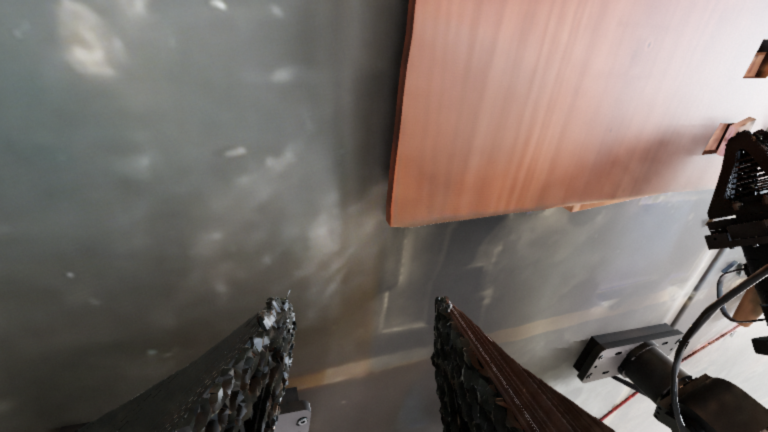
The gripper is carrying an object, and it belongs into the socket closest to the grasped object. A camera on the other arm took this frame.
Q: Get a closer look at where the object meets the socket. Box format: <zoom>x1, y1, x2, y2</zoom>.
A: <zoom>650, 70, 750, 170</zoom>
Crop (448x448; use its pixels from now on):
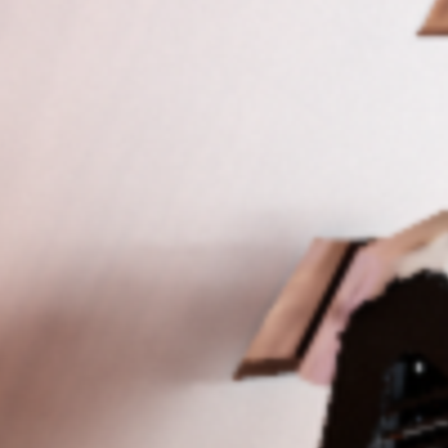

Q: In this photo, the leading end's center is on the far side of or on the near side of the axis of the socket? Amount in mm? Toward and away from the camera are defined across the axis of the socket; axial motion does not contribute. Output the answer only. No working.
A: near side, 0.9 mm

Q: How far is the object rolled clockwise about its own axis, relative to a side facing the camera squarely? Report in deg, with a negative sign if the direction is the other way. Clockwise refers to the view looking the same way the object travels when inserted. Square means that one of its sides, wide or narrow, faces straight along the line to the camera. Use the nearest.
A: -33.4

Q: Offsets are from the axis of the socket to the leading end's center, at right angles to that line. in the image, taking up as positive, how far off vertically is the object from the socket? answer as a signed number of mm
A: +4.4 mm

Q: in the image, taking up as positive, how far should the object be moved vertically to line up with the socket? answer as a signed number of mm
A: -4.4 mm

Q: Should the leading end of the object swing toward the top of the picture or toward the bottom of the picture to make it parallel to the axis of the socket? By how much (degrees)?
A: down, 7.4°
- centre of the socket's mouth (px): (321, 306)
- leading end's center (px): (367, 295)
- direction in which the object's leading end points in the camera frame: [-0.31, -0.58, 0.75]
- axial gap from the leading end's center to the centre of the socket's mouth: 6.8 mm
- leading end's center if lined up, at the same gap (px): (356, 316)
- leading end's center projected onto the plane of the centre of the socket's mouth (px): (331, 286)
